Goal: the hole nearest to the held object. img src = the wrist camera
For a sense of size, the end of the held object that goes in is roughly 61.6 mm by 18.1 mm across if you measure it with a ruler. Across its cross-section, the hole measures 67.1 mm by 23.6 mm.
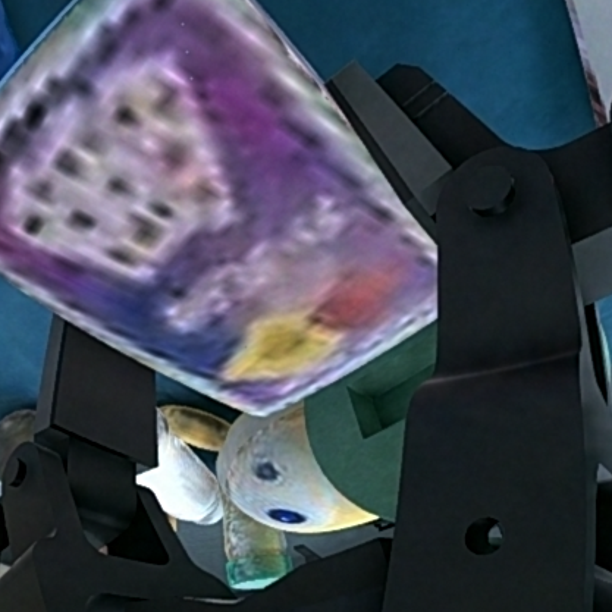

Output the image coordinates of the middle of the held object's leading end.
(358, 334)
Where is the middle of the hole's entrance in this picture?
(436, 365)
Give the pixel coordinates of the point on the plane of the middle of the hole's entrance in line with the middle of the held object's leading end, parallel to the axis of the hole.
(447, 394)
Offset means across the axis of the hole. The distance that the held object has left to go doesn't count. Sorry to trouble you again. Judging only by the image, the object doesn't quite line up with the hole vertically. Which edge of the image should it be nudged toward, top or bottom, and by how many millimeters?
Top, 12 mm
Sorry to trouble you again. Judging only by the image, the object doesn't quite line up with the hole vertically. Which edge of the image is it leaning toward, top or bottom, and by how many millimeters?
Bottom, 12 mm
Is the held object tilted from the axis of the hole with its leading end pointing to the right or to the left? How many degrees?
Left, 1°
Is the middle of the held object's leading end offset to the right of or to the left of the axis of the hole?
Right
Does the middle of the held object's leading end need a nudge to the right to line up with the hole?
No
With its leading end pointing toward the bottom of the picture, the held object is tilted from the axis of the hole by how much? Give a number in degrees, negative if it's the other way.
-1
